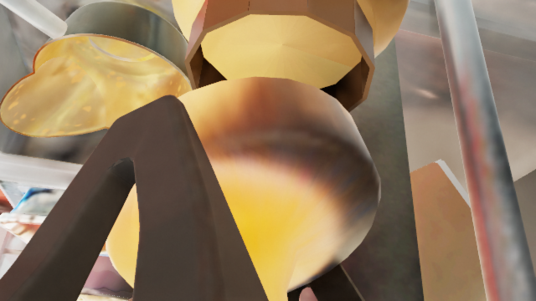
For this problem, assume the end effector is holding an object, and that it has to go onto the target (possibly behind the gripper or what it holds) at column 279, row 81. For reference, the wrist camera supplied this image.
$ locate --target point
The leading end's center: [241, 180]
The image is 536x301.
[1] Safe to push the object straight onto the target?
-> Not yet. Swing the object's rear end 16 deg left and 15 deg to the far side, pivoting on its leading end. Shift the object 7.8 mm right and 5.2 mm to the far side. Then push it straight on.
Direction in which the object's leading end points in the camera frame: [-0.23, -0.70, 0.68]
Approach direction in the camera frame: [0.07, -0.86, 0.50]
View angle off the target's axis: 51 deg
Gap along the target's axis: 36.1 mm
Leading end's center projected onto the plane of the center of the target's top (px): [253, 67]
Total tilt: 22 deg
